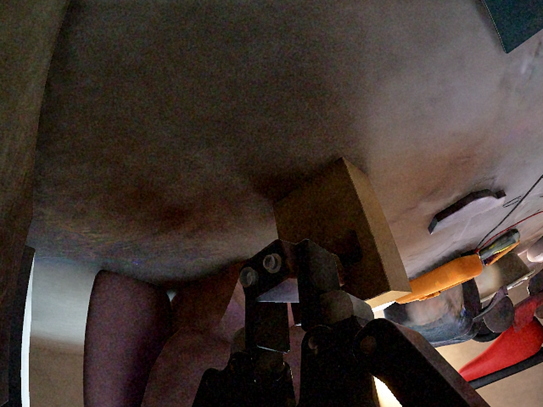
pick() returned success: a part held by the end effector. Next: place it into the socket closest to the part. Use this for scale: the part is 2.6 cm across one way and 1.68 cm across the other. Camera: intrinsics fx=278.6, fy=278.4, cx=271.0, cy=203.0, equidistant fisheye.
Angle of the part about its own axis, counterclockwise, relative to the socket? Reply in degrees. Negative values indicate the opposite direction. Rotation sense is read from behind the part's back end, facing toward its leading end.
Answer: 8

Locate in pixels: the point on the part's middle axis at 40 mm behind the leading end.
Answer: [270, 272]

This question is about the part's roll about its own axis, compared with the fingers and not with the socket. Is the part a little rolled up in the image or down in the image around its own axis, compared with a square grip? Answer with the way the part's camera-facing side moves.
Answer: Up

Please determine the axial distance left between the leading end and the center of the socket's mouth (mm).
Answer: 2 mm

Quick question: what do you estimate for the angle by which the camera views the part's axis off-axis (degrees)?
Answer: 32°

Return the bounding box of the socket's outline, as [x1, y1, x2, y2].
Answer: [313, 226, 364, 279]

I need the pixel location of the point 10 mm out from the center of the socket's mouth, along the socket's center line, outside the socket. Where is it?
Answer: [326, 250]

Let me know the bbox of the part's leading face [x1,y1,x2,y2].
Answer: [299, 252, 349, 304]

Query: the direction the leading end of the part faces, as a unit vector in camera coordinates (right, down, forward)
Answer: [0.67, 0.28, 0.69]

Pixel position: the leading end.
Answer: [323, 279]

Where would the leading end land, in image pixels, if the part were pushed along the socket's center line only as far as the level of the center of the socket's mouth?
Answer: [325, 279]

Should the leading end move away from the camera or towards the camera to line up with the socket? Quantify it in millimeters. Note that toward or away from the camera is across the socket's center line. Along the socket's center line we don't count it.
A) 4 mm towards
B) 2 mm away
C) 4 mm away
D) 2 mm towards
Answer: A

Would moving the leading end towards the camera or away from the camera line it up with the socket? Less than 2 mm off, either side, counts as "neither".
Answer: Towards

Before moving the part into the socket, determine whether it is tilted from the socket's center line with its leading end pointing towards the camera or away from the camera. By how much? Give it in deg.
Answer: Away, 4°

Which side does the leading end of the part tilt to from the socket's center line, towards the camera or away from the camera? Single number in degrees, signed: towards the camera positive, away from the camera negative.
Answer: -4

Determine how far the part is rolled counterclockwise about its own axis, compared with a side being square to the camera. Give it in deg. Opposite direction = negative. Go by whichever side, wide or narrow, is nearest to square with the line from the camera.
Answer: 34

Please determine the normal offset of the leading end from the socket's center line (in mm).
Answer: 15 mm

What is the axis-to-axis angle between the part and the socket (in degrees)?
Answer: 4°
